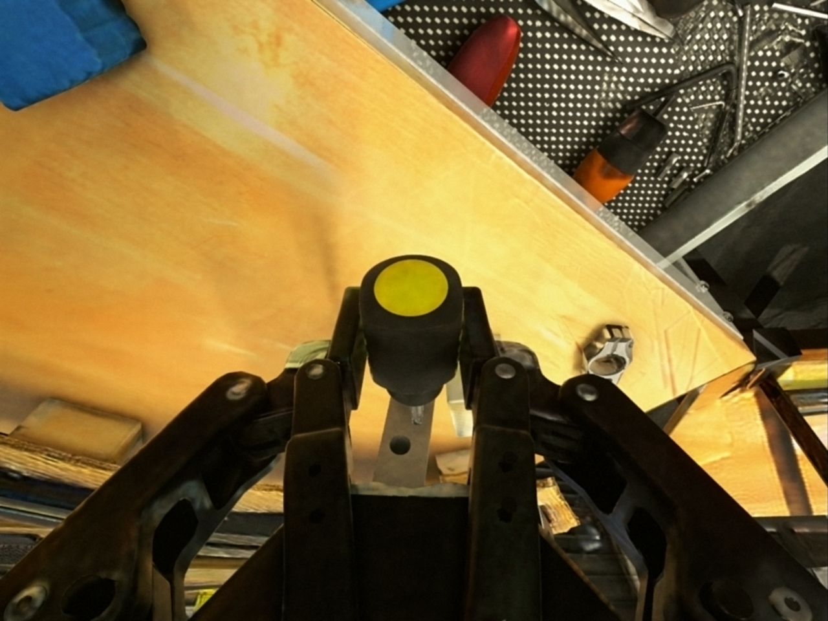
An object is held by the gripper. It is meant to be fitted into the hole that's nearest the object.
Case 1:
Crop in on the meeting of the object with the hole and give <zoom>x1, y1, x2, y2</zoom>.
<zoom>370, 360, 480, 470</zoom>
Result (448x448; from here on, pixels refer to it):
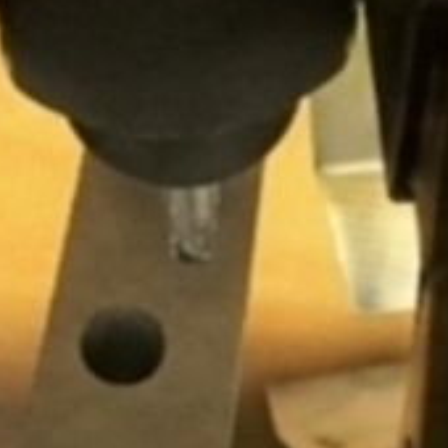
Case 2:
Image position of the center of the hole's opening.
(123, 344)
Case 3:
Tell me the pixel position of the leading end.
(194, 259)
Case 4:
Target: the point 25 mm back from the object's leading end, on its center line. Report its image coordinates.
(189, 162)
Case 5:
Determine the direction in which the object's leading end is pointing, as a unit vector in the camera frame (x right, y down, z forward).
[0.03, 0.62, 0.78]
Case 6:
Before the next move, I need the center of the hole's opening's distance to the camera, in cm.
20.4 cm
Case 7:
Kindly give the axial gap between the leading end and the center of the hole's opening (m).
0.0049
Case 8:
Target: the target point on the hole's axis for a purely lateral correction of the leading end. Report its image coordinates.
(124, 323)
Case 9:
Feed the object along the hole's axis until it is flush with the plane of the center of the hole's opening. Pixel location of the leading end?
(191, 280)
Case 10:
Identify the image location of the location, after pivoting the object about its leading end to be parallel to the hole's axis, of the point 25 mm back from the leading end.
(210, 138)
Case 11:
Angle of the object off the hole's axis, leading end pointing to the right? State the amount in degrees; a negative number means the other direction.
4
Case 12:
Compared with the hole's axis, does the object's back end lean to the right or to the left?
left
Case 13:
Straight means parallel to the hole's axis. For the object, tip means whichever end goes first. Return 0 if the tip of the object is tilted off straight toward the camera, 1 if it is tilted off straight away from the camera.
1
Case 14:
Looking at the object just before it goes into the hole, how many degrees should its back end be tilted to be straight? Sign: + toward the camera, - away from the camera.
-7°
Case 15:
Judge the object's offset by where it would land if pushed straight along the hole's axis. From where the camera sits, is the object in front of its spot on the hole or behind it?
behind
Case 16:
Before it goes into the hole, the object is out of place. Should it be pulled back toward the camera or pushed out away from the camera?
Pulled back
